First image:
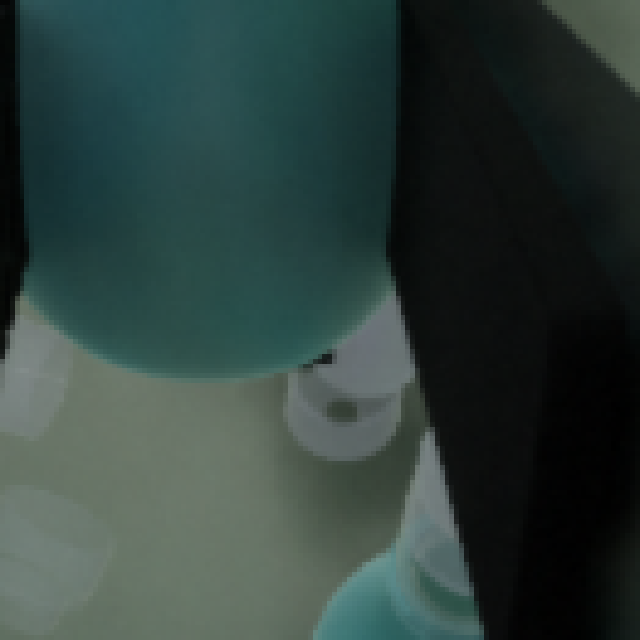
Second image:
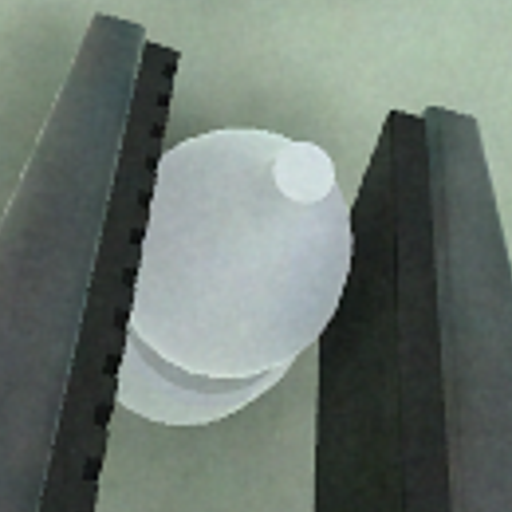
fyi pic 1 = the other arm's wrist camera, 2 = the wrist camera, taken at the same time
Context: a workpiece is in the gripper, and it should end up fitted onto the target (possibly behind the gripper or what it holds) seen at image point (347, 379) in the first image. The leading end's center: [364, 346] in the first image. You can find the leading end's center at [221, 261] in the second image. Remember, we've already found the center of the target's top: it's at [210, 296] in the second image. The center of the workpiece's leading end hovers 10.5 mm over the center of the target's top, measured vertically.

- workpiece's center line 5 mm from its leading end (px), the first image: [369, 330]
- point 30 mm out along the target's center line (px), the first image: [361, 273]
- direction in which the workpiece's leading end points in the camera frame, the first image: [-0.05, 0.69, 0.72]
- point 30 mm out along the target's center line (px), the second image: [316, 224]
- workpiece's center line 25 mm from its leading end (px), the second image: [301, 176]
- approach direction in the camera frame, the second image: [-0.27, 0.42, 0.87]
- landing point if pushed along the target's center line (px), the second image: [190, 284]
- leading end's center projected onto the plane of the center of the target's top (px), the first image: [359, 381]
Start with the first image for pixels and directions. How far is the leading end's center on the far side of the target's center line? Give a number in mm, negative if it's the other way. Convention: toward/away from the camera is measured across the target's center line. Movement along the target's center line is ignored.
0
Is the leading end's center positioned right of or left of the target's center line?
right
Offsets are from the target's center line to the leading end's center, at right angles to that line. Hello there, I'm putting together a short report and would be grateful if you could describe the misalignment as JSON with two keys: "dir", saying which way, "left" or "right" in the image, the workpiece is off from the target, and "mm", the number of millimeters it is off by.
{"dir": "right", "mm": 2}
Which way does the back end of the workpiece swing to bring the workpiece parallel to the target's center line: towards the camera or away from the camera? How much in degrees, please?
away, 1.3 deg
